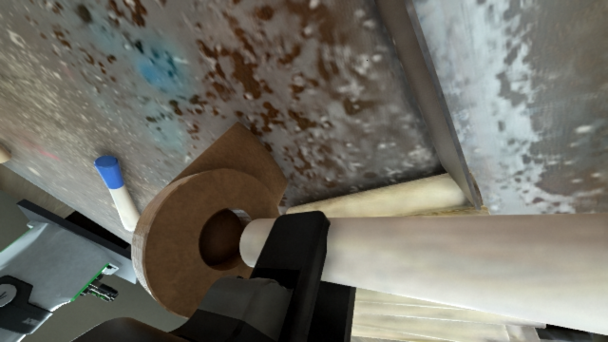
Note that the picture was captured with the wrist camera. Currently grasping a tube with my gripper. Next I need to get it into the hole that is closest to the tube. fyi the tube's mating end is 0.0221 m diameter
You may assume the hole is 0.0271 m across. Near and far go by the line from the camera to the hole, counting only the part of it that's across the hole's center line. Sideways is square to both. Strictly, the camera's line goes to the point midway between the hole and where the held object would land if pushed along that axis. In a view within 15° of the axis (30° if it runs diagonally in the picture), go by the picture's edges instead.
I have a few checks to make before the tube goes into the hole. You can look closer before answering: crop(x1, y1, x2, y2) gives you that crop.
crop(150, 42, 450, 342)
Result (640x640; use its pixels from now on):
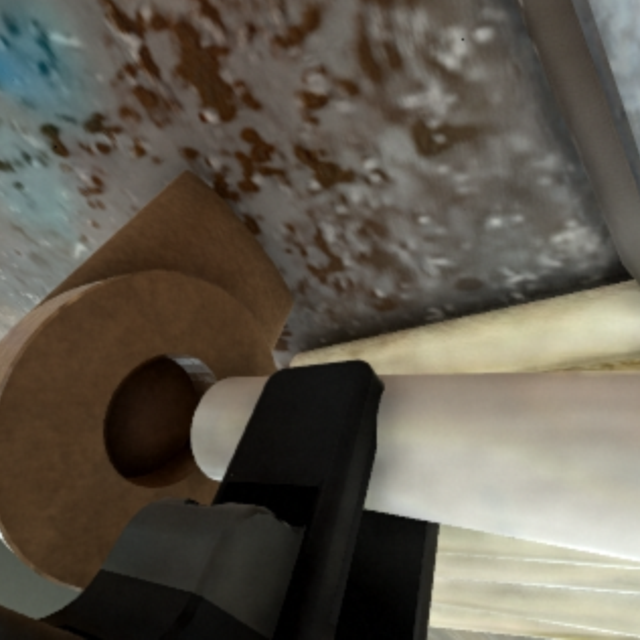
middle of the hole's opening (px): (170, 418)
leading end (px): (230, 427)
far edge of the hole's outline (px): (221, 427)
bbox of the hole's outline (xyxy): [103, 353, 223, 488]
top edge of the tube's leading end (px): (240, 377)
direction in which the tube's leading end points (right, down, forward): [-0.80, 0.14, 0.58]
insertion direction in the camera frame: [-0.75, 0.12, 0.65]
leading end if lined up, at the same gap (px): (180, 419)
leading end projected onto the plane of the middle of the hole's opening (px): (220, 425)
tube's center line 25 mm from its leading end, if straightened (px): (310, 441)

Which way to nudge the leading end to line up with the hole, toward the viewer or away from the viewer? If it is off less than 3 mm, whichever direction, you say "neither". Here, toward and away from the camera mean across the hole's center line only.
toward

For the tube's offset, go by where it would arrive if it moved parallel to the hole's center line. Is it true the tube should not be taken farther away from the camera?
Yes

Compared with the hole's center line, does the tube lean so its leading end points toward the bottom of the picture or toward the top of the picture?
down

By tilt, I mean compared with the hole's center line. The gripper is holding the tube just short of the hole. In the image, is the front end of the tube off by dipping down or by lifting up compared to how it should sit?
down

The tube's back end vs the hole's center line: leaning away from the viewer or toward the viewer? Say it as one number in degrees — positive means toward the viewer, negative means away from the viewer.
-4

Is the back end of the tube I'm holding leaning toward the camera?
No.
